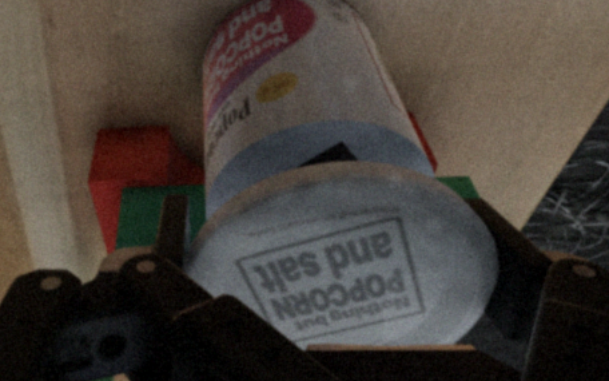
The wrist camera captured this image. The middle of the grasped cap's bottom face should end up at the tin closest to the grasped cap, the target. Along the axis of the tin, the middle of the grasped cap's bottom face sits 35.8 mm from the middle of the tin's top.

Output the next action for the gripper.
Tilt the grasped cap's back end 6° to the far side, pivoting on its leading end. Move the grasped cap 1.0 mm right and 12.9 mm to the far side. Then slide it straight on.
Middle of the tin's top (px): [319, 210]
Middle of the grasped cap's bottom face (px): [331, 278]
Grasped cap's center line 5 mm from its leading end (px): [334, 293]
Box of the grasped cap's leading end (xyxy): [183, 159, 485, 365]
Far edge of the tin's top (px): [334, 276]
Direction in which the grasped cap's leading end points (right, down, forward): [0.00, -0.60, 0.80]
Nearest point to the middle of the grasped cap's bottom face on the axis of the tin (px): [341, 304]
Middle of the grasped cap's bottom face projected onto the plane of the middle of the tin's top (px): [309, 184]
